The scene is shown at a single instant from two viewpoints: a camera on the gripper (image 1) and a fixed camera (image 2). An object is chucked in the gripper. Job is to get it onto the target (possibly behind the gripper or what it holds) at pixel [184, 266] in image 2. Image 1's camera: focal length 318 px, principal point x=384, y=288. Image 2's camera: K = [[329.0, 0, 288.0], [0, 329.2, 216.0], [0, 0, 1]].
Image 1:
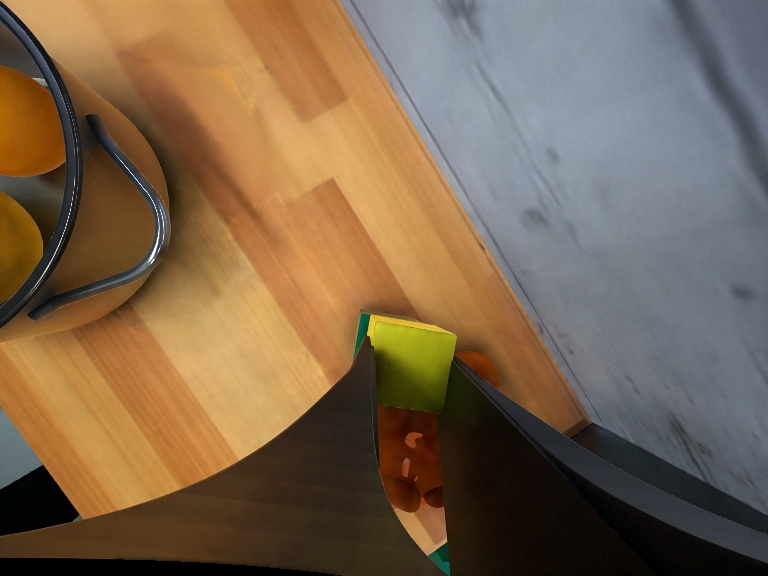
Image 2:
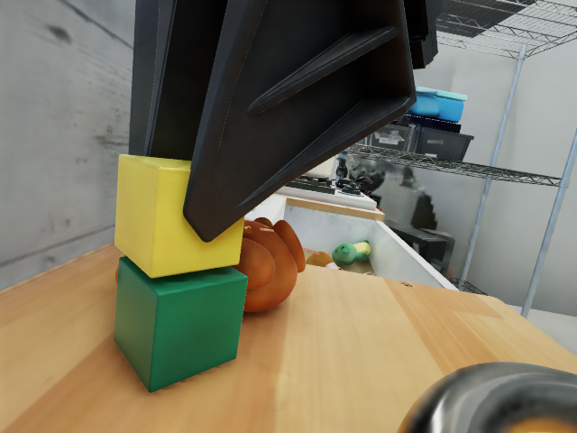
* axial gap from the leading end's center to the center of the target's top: 2.6 mm
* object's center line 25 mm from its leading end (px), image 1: x=408, y=365
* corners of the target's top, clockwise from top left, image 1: x=360, y=313, x=425, y=323, x=414, y=388, x=349, y=379
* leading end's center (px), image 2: x=176, y=255

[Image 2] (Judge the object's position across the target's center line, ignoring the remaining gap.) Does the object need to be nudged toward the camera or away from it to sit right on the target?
Toward it
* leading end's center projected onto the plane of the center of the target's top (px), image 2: x=175, y=262
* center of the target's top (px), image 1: x=388, y=351
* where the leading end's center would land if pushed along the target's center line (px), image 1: x=397, y=350
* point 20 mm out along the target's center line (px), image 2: x=191, y=204
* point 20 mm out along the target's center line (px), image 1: x=393, y=362

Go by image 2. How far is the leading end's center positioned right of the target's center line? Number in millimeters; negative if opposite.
-2.7

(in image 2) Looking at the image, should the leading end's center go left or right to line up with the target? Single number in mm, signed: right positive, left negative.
+2.7

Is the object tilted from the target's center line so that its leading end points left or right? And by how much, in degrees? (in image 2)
right, 1°

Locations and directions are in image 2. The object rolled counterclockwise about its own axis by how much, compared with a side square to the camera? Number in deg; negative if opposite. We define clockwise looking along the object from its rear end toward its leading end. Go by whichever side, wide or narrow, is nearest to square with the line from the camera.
+27
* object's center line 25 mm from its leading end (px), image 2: x=183, y=177
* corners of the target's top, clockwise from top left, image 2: x=117, y=256, x=201, y=247, x=250, y=276, x=158, y=294
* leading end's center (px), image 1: x=397, y=351
